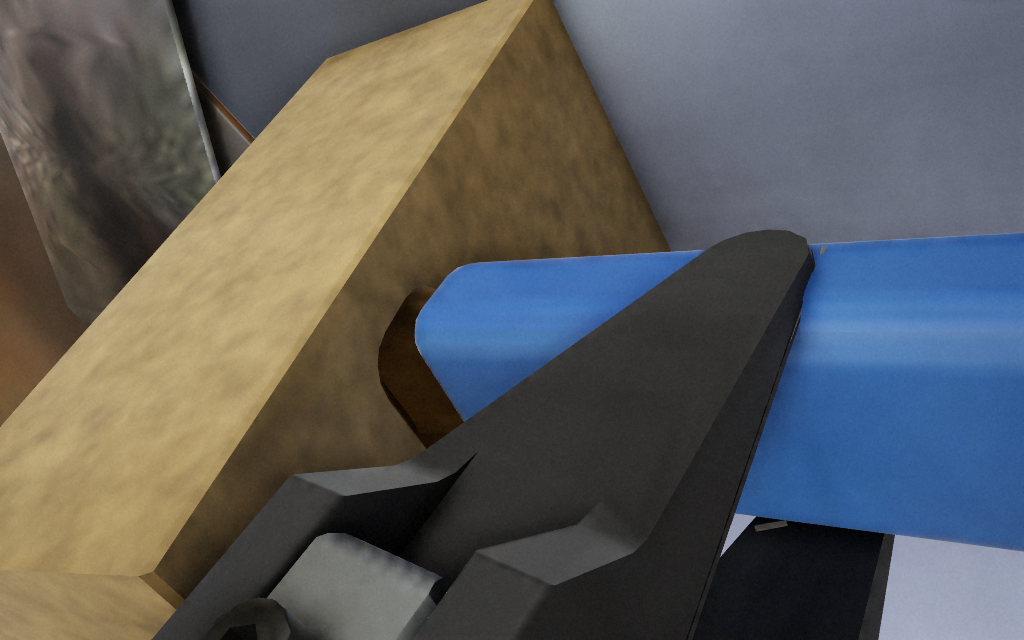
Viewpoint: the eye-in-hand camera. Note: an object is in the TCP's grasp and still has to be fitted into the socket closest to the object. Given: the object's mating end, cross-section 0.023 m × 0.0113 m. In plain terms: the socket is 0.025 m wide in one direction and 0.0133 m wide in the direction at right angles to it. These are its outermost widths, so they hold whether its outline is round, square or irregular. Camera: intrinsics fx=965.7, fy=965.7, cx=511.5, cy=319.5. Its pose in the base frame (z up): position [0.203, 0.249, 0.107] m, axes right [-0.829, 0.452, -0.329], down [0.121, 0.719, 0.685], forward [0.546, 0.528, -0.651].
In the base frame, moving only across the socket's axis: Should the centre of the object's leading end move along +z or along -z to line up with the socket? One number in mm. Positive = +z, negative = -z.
2.0
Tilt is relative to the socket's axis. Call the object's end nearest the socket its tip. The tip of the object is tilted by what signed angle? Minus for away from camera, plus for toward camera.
-6°
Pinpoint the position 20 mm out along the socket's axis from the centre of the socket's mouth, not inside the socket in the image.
[646, 391]
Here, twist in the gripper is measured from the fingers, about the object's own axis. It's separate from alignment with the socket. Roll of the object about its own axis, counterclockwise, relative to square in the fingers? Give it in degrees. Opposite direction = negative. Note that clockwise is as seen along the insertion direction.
-3
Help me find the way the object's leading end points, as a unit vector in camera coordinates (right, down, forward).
[-0.78, 0.00, 0.63]
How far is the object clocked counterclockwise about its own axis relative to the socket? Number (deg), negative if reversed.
-2
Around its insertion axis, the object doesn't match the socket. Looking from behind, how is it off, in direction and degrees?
Clockwise by 2°
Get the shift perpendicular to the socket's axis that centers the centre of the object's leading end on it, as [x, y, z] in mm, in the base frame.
[0.0, 1.9, 2.0]
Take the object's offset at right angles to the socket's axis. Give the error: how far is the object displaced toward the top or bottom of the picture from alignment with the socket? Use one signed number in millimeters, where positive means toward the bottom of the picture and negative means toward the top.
-2.8 mm
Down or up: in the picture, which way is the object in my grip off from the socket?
up
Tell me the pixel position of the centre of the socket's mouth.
[460, 406]
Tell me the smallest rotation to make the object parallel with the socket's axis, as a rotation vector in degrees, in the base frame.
[0, -9, 1]
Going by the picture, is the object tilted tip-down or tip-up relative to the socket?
tip-up
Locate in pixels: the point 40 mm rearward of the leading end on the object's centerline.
[895, 396]
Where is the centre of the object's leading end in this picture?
[472, 377]
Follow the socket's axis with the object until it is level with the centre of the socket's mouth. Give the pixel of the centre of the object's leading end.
[459, 378]
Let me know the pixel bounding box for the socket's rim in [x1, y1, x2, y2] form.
[378, 287, 528, 521]
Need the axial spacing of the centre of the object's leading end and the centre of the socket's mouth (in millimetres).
1.6 mm
